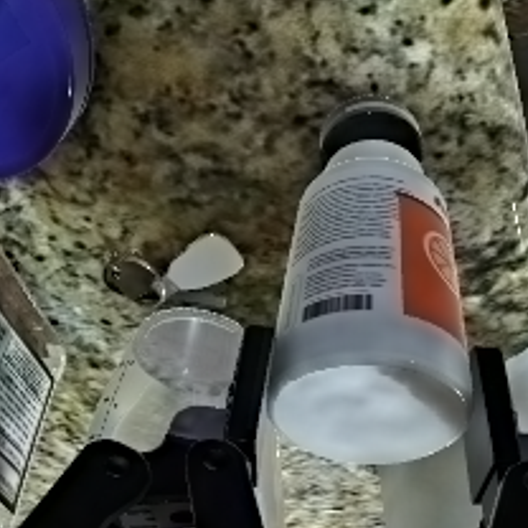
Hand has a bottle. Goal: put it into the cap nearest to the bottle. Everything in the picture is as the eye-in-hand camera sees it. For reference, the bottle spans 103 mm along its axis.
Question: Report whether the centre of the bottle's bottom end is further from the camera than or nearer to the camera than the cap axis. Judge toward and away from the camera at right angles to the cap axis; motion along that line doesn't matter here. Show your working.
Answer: Leading end at (373,182), cap at (372,156)
Gap along the axis ≈ 12.7 mm
Pushed straight in, it lands at (371,163)
Its miss has a component of 6.6 px further from the camera
Scale that way ≈ 2.15 px/mm
Offset = 6.6 / 2.15 = 3.1 mm
Final answer: Further

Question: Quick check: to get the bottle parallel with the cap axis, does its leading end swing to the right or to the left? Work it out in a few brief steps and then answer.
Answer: Leading end at (373,182)
50 mm back along its center line: (371,275)
If it were straight, that would be at (388,275)
The difference has a component of 16.5 px to the left
At about 3.33 px/mm, that's 16.5 / 3.33 = 5.0 mm
Its rear end leans asin(5.0 / 50) = 6° that way, so its leading end points to the right
Final answer: Left

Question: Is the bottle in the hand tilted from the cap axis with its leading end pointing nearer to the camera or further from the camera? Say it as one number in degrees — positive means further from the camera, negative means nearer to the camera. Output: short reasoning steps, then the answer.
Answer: If it were straight, the bottle would be seen about 36° from end-on
It's seen about 35° from end-on
Its rear end leans 36 - 35 = 1° nearer to the camera, so its leading end points further from the camera
Final answer: 1
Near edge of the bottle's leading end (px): (367,140)
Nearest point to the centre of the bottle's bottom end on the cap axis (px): (375,175)
